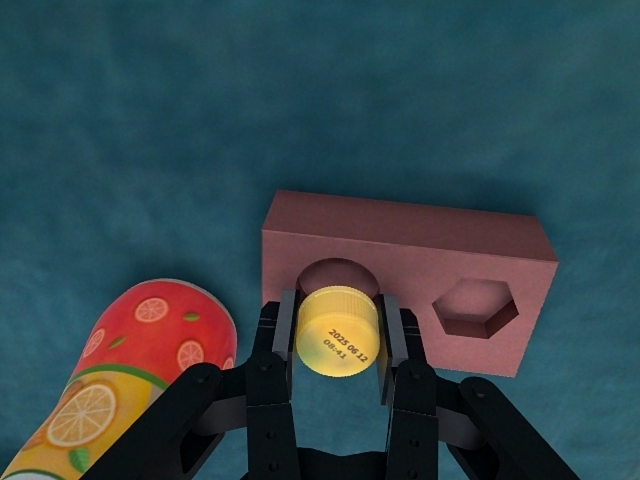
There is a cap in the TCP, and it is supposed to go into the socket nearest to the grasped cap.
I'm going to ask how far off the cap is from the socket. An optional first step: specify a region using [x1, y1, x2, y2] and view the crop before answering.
[240, 220, 400, 380]
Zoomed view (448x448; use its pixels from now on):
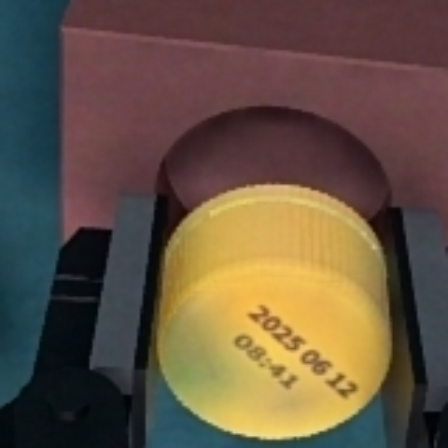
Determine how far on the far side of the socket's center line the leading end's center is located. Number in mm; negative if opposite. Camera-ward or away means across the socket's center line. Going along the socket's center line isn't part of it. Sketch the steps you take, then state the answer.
Leading end at (273, 274), socket at (272, 204)
Gap along the axis ≈ 12.9 mm
Pushed straight in, it lands at (280, 215)
Its miss has a component of 9.4 px away from the camera
Scale that way ≈ 5.42 px/mm
Offset = 9.4 / 5.42 = 1.7 mm
Answer: 1.7
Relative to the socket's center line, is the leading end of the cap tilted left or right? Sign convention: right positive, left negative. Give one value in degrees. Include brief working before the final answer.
Leading end at (273, 274)
10 mm back along its center line: (274, 323)
If it were straight, that would be at (267, 325)
The difference has a component of 6.1 px right
At about 7.64 px/mm, that's 6.1 / 7.64 = 0.8 mm
Its back end leans asin(0.8 / 10) = 5° that way, so its leading end points left
Answer: -5
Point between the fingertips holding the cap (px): (274, 281)
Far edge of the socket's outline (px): (261, 294)
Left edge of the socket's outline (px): (154, 189)
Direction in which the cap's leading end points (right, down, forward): [0.03, -0.51, 0.86]
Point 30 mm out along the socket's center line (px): (253, 352)
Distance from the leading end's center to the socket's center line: 2.2 mm
